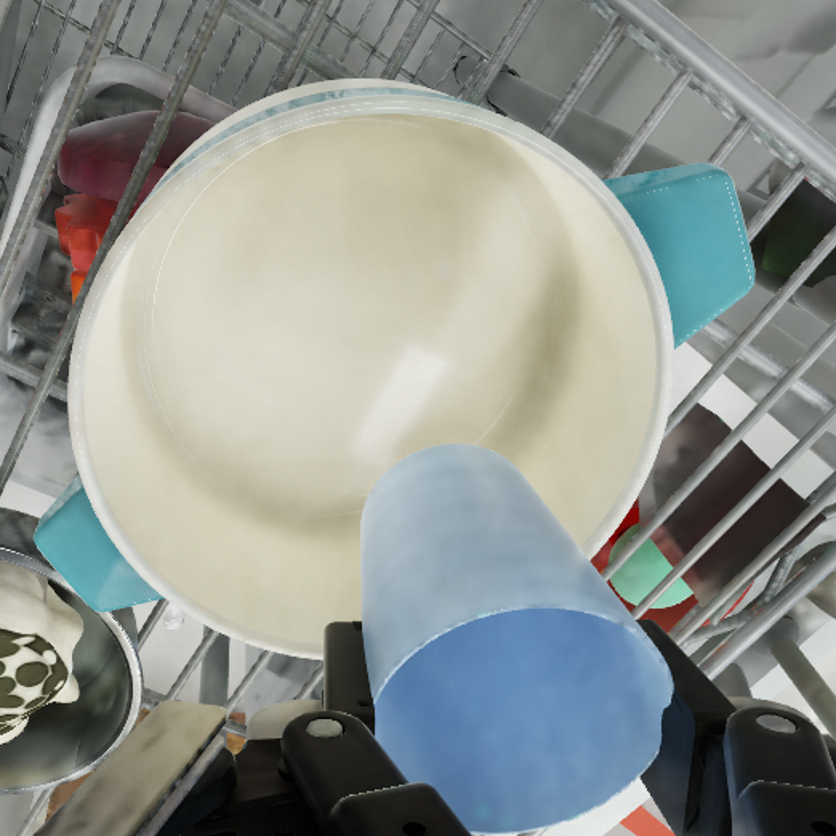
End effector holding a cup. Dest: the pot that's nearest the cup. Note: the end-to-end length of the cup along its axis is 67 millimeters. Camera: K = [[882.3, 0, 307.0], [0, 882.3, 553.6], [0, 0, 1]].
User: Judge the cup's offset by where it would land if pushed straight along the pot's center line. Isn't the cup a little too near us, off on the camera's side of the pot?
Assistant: No
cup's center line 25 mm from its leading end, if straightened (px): [469, 586]
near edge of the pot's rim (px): [276, 133]
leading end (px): [446, 519]
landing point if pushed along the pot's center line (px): [445, 516]
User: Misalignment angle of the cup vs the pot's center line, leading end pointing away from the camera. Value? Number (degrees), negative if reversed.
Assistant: 2.2
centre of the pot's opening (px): [373, 433]
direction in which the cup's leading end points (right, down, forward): [-0.04, -0.54, 0.84]
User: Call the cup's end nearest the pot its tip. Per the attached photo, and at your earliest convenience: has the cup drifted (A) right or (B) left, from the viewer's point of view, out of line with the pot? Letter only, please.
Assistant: A
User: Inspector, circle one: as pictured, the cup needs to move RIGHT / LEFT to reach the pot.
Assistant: Left
